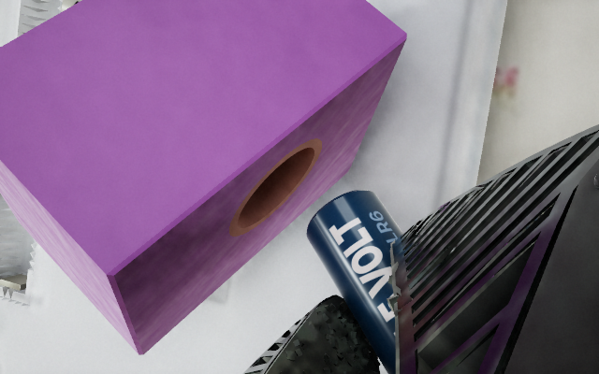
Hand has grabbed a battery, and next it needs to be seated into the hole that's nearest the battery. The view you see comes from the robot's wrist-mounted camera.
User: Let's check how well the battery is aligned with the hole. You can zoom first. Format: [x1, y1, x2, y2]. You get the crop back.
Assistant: [150, 34, 490, 374]
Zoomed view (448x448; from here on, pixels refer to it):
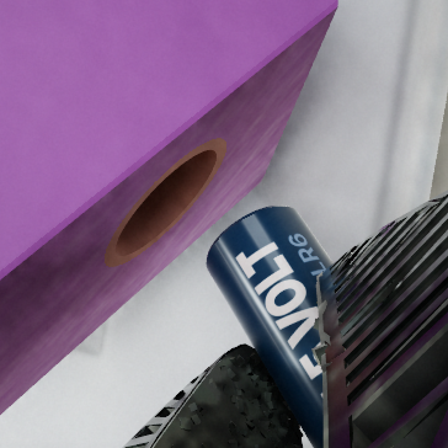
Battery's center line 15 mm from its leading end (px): (310, 330)
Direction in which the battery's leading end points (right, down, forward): [-0.45, -0.73, 0.51]
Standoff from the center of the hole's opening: 10.6 mm
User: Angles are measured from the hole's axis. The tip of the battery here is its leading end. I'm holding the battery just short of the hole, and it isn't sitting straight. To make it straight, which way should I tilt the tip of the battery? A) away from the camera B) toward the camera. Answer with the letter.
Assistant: B
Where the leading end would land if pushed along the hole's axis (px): (193, 184)
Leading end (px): (250, 237)
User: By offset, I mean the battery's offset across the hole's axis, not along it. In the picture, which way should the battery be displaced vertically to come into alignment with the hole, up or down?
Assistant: Down
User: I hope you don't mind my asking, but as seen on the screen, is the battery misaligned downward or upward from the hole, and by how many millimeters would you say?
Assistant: Upward, 4.2 mm
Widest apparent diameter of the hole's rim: 142 px
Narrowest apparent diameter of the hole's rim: 36 px
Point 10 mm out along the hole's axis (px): (222, 256)
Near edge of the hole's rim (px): (152, 191)
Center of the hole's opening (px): (167, 203)
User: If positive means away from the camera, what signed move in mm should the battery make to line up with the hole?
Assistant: -3.2 mm
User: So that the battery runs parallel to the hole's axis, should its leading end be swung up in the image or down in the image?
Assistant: Down
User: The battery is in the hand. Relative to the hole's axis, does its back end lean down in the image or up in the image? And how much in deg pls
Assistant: Down, 13°
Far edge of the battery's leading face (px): (263, 256)
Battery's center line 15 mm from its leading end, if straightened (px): (336, 317)
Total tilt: 22°
